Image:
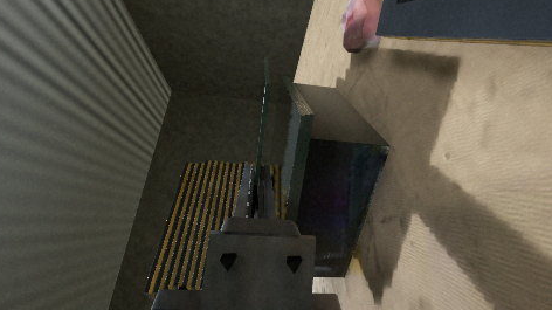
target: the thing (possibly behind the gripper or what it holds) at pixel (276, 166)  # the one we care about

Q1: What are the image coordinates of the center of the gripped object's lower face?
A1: (258, 147)
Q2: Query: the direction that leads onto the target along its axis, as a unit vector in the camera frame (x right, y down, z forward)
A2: [0.99, 0.11, 0.11]
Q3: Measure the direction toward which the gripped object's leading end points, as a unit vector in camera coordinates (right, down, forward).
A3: [0.99, 0.11, 0.11]
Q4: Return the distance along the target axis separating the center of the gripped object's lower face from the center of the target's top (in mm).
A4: 20.5
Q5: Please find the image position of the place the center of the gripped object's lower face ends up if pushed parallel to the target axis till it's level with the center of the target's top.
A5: (279, 149)
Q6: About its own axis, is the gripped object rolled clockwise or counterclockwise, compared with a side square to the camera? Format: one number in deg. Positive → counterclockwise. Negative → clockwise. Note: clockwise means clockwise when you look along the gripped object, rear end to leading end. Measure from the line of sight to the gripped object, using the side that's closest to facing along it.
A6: -26.5
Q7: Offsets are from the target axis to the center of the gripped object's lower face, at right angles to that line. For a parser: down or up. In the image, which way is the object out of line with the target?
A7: up
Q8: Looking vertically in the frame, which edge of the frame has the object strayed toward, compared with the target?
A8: The top edge
